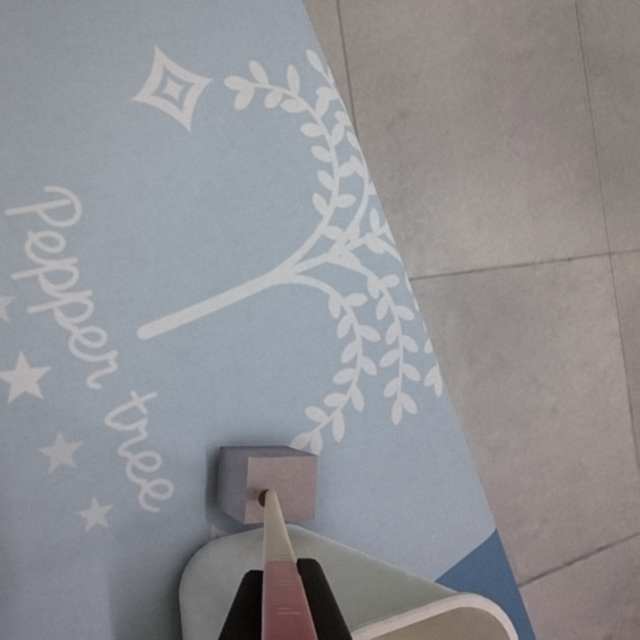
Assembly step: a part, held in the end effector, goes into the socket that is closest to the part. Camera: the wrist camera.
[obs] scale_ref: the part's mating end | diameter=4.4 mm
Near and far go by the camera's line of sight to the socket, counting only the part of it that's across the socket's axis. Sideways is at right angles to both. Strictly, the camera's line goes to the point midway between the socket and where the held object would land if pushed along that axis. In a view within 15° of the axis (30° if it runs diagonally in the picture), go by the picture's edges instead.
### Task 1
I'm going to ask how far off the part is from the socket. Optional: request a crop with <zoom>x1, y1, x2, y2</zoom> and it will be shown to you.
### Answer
<zoom>240, 430, 340, 530</zoom>
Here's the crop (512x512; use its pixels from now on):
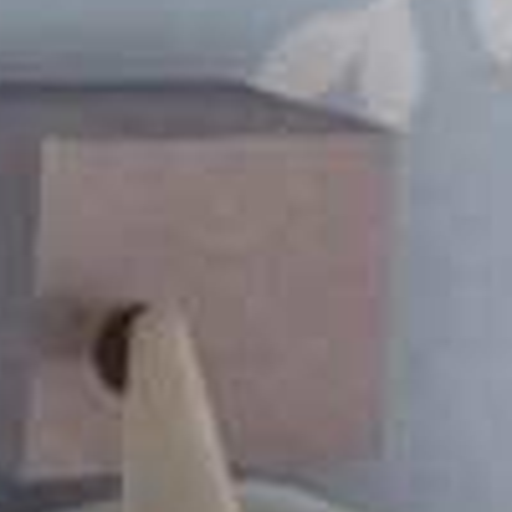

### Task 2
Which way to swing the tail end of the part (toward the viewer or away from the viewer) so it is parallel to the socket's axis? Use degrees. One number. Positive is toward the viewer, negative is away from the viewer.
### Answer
-24
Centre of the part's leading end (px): x=157, y=334
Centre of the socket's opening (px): x=136, y=349
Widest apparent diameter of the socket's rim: 94 px
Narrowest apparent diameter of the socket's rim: 81 px
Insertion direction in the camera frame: [-0.47, 0.04, 0.88]
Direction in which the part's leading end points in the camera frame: [-0.08, 0.17, 0.98]
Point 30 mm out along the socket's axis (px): x=311, y=436
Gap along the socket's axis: 4 mm
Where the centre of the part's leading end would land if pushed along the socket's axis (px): x=137, y=324
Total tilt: 24 degrees
